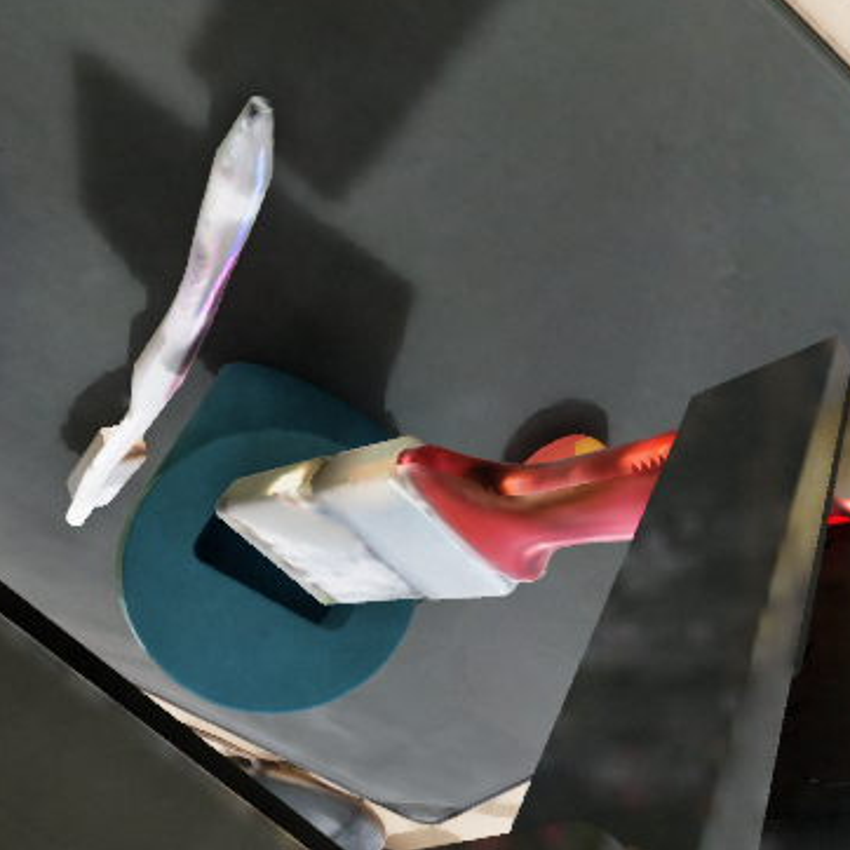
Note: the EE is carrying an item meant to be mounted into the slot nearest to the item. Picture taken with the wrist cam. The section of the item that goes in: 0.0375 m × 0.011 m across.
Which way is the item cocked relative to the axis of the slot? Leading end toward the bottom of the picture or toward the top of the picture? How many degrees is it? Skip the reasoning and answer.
Down, 4 degrees

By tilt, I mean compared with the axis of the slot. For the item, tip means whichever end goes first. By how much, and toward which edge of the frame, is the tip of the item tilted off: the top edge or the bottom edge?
4° toward the bottom edge

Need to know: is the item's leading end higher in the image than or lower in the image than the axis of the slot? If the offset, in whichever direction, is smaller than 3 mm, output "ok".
Higher

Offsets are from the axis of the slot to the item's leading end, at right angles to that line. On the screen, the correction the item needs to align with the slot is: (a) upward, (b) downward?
(b) downward

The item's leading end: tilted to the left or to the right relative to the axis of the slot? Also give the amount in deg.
Left, 18 degrees

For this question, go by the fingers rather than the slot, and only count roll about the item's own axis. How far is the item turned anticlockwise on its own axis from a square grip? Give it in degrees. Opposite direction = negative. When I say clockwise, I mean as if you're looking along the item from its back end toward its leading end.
3

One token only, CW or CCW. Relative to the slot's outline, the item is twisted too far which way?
CW

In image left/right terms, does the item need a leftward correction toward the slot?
No

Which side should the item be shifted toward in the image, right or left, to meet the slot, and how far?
Right, 1.4 mm
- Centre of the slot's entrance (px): (280, 571)
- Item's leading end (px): (279, 544)
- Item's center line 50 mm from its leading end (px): (393, 525)
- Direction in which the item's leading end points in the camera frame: [-0.71, 0.07, 0.70]

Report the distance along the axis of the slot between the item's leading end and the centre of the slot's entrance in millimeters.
Hard to tell from nearly end-on: about 0 to 29 mm. A look from the side would help.
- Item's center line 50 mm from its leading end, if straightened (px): (321, 542)
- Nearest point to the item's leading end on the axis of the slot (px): (285, 571)
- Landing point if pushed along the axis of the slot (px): (274, 544)
